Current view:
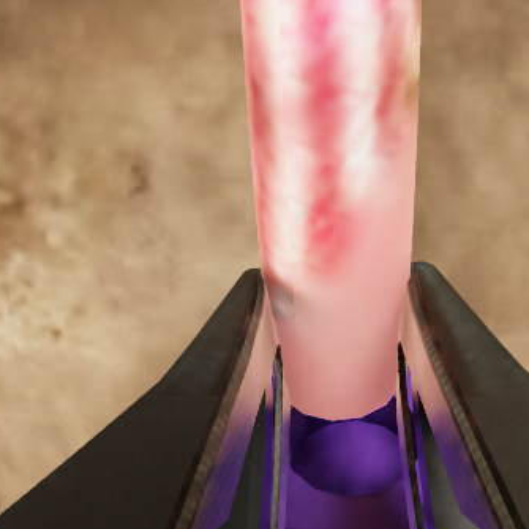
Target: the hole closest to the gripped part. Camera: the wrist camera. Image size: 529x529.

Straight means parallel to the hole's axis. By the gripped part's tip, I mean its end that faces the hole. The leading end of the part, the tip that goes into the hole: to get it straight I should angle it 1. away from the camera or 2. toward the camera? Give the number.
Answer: 1
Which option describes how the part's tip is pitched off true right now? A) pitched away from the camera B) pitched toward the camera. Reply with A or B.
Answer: B
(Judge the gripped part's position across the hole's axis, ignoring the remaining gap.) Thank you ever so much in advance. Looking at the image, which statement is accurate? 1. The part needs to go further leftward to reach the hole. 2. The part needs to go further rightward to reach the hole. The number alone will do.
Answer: 2
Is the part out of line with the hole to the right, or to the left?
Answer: left
